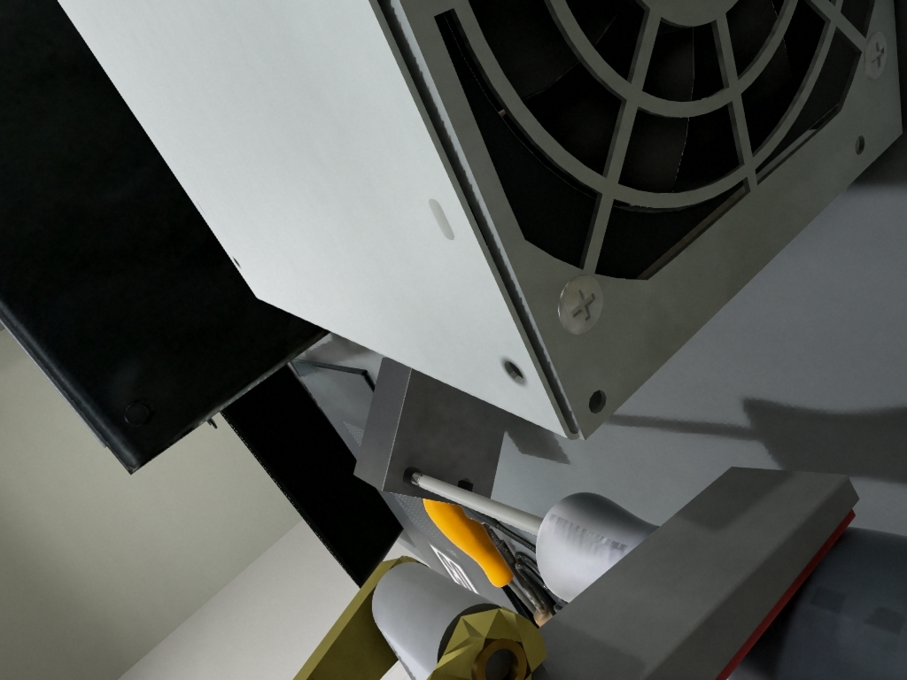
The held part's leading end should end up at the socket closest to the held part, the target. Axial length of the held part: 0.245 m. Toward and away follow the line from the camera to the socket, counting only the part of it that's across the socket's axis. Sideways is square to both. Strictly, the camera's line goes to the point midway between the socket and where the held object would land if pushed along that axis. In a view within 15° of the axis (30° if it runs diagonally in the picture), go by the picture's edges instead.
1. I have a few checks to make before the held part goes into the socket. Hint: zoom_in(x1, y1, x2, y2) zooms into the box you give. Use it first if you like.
zoom_in(380, 410, 480, 510)
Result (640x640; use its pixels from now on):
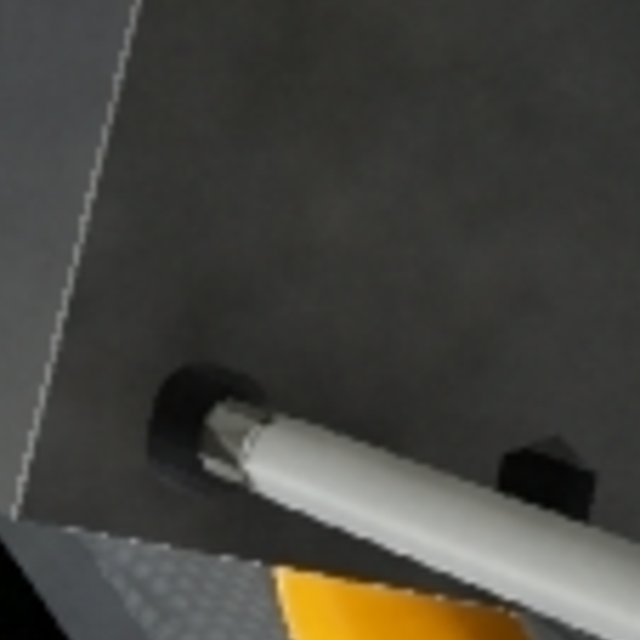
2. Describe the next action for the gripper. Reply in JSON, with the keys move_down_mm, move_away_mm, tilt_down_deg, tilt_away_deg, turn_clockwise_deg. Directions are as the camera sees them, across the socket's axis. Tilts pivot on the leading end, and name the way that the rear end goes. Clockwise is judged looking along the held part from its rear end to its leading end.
{"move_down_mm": 0.1, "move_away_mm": 0.2, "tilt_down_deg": 1, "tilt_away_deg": -1, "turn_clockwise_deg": 0}
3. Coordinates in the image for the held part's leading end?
(213, 429)
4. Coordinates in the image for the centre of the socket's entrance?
(208, 429)
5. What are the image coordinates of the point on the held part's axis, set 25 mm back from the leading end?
(350, 483)
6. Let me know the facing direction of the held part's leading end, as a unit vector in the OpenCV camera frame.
[-0.42, 0.06, 0.91]
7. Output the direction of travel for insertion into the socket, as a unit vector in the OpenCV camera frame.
[-0.40, 0.05, 0.92]
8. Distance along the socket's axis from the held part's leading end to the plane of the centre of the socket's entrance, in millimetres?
1.3 mm
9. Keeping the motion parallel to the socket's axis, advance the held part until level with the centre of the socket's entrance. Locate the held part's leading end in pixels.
(207, 426)
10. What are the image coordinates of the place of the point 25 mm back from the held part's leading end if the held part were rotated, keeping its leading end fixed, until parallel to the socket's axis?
(343, 486)
